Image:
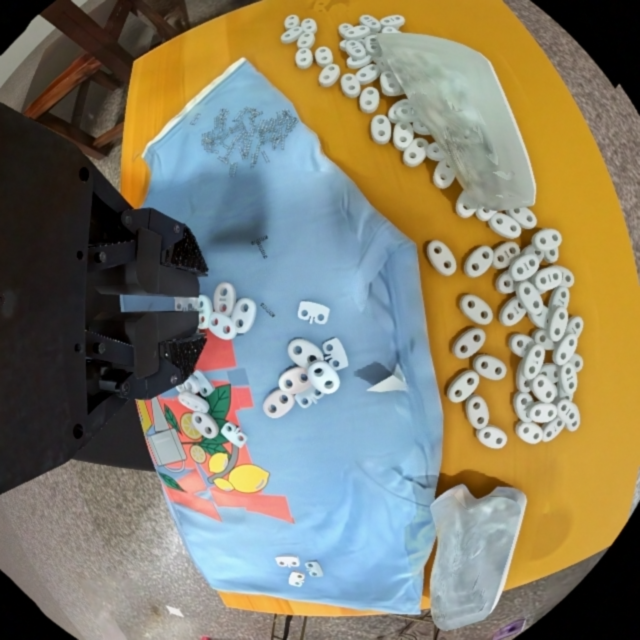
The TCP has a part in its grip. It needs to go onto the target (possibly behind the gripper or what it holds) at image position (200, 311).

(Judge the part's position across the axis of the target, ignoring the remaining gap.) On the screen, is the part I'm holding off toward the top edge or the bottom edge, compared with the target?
top

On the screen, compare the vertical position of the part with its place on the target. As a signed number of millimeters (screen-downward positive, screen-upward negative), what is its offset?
-4.3 mm

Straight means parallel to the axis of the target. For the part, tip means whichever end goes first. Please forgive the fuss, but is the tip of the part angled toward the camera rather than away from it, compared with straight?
Yes

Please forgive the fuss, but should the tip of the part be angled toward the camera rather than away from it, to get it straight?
No

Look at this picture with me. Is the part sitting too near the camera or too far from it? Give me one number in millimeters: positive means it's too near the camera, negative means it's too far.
-8.7 mm

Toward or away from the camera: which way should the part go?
Toward the camera

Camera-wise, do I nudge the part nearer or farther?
nearer
